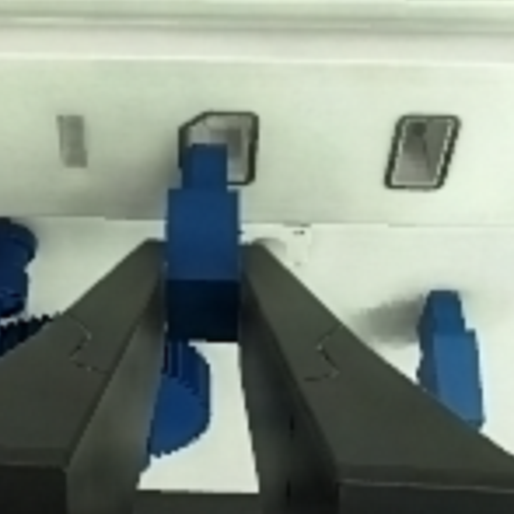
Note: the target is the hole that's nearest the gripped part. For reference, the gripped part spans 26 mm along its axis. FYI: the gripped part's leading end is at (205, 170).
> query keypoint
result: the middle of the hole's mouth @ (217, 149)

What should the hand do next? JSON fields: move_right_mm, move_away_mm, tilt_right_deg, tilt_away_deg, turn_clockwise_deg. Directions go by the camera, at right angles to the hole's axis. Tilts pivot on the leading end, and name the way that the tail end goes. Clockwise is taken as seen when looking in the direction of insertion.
{"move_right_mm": 2.3, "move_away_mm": -1.5, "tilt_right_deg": 1, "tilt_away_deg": -1, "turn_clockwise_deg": 0}

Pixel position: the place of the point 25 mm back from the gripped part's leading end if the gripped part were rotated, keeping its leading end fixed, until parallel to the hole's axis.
(205, 304)

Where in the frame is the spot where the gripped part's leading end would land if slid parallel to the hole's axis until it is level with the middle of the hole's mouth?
(205, 154)
